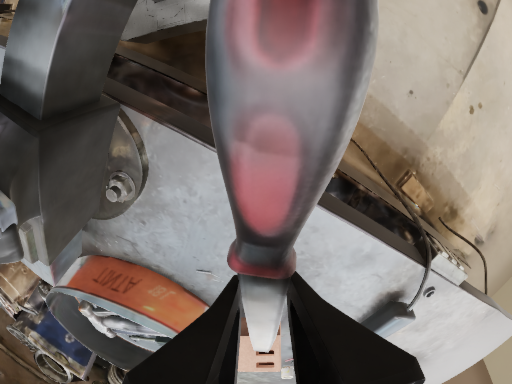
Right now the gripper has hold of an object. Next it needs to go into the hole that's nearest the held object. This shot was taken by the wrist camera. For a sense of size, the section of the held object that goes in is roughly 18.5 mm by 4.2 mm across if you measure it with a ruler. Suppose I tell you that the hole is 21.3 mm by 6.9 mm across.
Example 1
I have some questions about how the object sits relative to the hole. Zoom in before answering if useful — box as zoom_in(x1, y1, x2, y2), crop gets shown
zoom_in(210, 284, 310, 384)
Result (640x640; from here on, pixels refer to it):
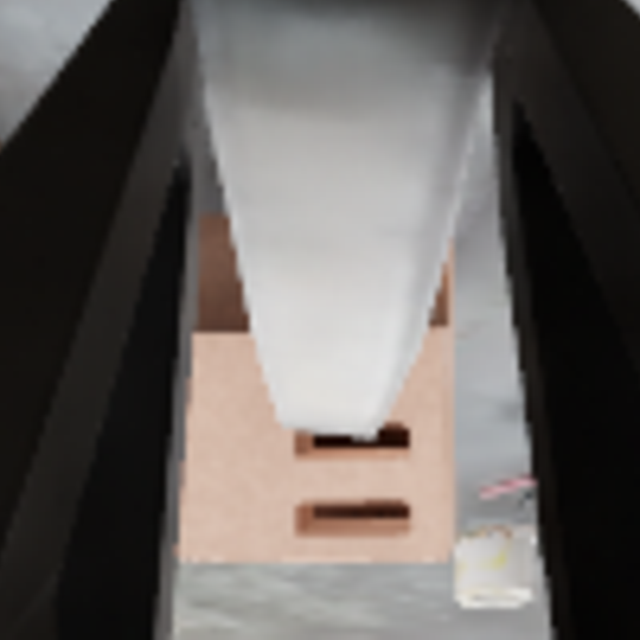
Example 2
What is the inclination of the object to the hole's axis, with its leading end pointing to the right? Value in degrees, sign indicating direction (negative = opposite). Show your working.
Leading end at (329,423)
50 mm back along its center line: (333,368)
If it were straight, that would be at (290,442)
The difference has a component of 42.2 px to the right
At about 6.81 px/mm, that's 42.2 / 6.81 = 6.2 mm
Its back end leans asin(6.2 / 50) = 7° that way, so its leading end points to the left
Final answer: -7
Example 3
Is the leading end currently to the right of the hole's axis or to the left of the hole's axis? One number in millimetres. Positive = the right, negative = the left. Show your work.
Leading end at (329,423), hole at (352,442)
Gap along the axis ≈ 15.2 mm
Pushed straight in, it lands at (338,419)
Its miss has a component of 13.9 px to the left
Scale that way ≈ 5.39 px/mm
Offset = 13.9 / 5.39 = 2.6 mm
Final answer: -2.6
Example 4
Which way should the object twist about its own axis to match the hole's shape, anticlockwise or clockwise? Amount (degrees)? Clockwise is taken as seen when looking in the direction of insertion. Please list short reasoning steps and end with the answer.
Across its leading end, its midline runs from (282,418) to (376,428)
Matched to the hole, that would run from (281,423) to (376,423)
So it's rolled about 7° clockwise
Final answer: anticlockwise, 7 degrees
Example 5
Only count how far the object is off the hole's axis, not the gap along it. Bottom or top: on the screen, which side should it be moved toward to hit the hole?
bottom
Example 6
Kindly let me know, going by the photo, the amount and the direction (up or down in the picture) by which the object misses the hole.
Up, 4.6 mm
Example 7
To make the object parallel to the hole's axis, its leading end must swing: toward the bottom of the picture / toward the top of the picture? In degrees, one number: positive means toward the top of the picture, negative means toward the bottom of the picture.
13
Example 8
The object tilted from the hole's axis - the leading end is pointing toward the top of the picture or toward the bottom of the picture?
down
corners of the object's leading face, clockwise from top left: (283,408), (377,418), (374,438), (280,428)
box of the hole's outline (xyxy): [294, 423, 410, 459]
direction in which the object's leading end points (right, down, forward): [0.01, 0.75, 0.66]
